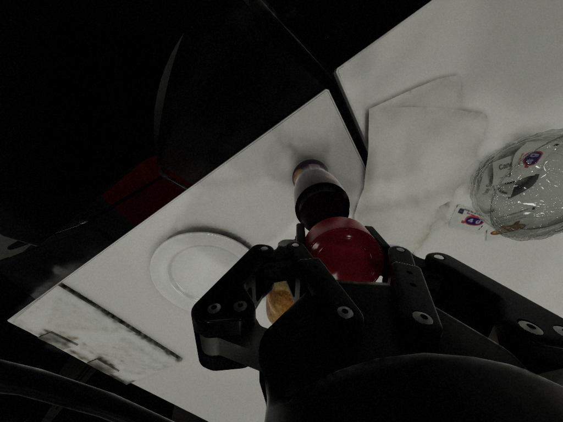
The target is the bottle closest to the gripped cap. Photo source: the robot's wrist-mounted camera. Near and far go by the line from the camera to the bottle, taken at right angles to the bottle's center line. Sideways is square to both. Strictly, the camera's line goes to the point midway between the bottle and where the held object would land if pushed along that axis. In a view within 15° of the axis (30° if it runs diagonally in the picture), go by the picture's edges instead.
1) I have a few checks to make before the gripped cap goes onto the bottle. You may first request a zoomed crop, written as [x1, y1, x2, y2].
[260, 170, 400, 310]
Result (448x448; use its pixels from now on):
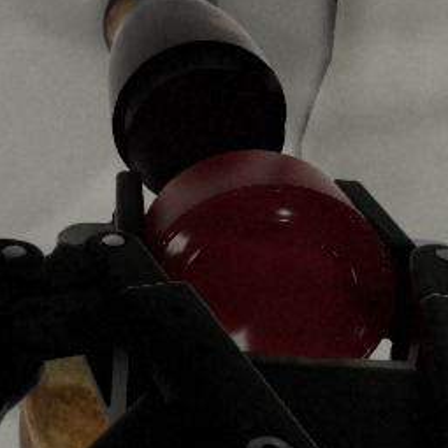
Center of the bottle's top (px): [205, 141]
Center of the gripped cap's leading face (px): [246, 251]
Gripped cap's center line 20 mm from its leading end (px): [264, 298]
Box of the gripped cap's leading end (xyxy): [138, 149, 358, 343]
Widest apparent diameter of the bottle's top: 161 px
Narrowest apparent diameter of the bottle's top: 137 px
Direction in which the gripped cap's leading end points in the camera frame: [0.08, -0.30, 0.95]
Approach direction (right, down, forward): [0.01, -0.45, 0.89]
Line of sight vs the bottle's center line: 30°
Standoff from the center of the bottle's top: 32.9 mm
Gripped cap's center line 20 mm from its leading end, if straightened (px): [269, 312]
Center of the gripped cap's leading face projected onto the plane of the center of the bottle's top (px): [218, 177]
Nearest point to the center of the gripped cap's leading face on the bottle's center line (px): [231, 210]
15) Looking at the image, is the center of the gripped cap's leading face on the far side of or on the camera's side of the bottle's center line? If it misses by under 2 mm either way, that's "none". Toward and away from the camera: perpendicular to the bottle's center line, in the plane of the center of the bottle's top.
Far side
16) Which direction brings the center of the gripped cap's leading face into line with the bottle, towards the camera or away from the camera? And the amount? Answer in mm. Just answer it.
Towards, 12.1 mm
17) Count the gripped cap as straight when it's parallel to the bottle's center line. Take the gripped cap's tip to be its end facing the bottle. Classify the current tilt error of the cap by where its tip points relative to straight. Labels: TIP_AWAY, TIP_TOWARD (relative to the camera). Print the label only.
TIP_AWAY
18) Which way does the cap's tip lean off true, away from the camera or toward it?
Away
